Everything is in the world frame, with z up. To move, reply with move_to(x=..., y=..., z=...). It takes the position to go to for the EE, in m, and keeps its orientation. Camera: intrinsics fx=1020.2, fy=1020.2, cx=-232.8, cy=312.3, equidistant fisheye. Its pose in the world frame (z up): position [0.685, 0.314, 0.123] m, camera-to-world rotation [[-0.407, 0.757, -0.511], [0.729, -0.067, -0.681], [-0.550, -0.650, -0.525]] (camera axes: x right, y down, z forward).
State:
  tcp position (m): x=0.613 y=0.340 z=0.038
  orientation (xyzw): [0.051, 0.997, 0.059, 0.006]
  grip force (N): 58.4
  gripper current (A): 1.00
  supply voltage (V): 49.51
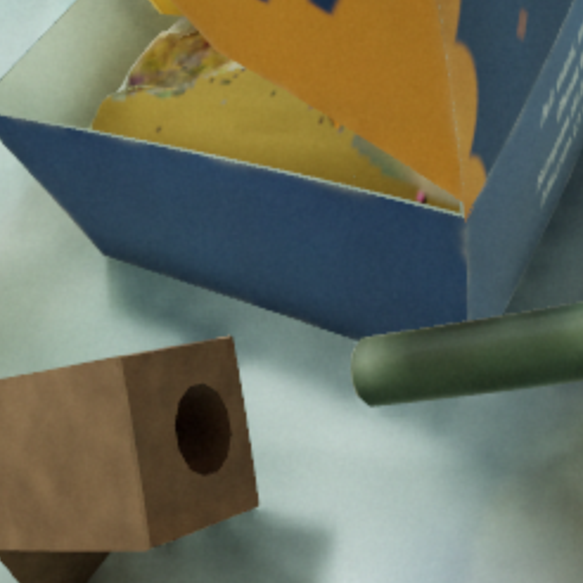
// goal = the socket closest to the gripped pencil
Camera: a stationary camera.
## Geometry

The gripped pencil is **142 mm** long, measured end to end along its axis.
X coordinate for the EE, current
0.613 m
